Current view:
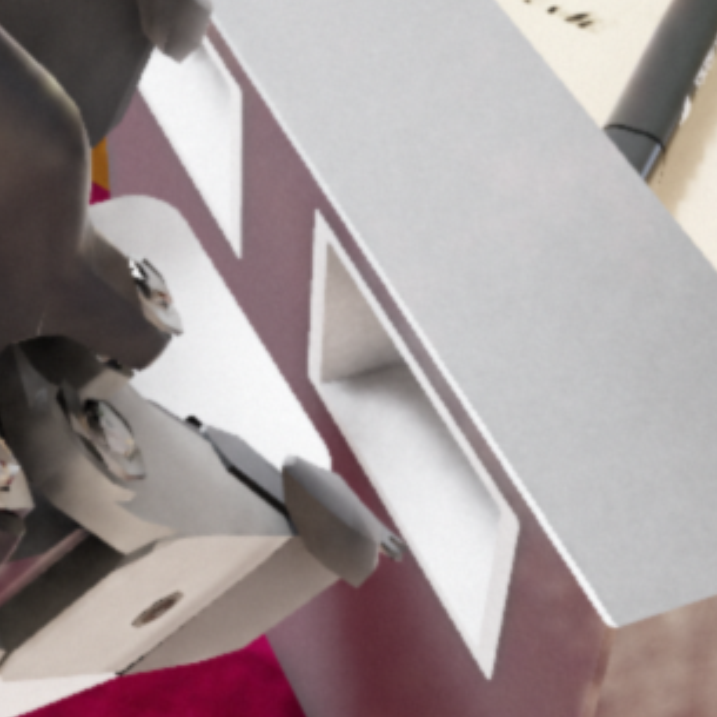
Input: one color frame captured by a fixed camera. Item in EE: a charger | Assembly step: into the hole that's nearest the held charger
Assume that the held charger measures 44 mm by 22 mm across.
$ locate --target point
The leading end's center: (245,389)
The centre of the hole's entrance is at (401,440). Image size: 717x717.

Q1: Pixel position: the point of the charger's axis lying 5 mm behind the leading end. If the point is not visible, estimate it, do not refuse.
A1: (204,403)
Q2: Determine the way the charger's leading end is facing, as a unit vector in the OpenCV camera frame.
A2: [0.85, -0.35, 0.39]
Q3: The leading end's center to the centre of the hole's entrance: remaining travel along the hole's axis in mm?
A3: 16.3 mm
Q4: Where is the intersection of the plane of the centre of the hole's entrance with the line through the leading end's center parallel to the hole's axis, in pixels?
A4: (378,354)
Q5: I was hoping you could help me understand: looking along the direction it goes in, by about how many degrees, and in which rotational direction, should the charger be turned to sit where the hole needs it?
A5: 9.2° counterclockwise
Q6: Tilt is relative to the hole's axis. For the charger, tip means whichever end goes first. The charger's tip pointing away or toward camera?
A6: away
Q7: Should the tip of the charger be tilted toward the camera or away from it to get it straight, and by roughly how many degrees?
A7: Toward the camera, 3.8°
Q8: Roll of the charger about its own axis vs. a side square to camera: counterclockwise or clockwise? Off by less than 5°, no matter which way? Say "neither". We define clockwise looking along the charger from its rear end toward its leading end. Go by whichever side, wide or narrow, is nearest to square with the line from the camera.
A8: Counterclockwise
